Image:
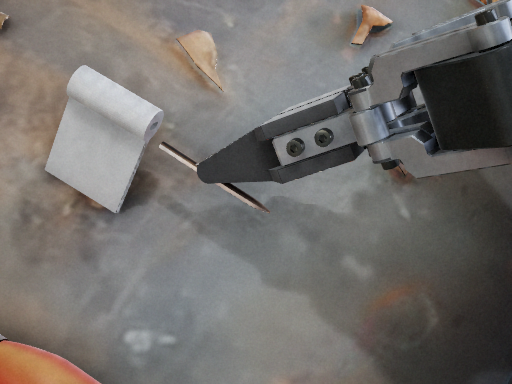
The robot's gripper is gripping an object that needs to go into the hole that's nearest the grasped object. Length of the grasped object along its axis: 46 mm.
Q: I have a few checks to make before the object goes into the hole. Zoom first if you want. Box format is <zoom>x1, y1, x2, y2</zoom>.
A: <zoom>120, 100, 220, 200</zoom>
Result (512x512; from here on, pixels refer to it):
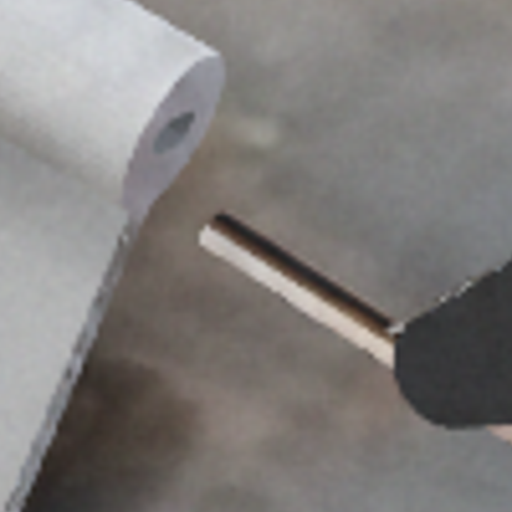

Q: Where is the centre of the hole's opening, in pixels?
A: (173, 133)

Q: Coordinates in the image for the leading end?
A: (211, 224)

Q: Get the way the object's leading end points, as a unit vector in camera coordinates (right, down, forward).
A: [-0.84, -0.53, 0.15]

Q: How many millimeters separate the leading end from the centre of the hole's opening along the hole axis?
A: 4.3 mm

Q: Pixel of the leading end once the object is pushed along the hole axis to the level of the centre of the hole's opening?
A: (160, 194)

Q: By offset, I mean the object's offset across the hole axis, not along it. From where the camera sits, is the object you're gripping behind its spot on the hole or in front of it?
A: Behind

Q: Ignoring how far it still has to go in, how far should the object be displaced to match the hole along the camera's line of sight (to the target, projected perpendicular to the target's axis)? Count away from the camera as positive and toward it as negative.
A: -4.6 mm

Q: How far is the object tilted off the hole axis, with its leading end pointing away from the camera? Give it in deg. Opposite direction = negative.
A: -0.4

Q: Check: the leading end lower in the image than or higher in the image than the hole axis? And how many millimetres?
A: 4.0 mm lower

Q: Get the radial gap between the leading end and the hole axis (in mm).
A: 6.1
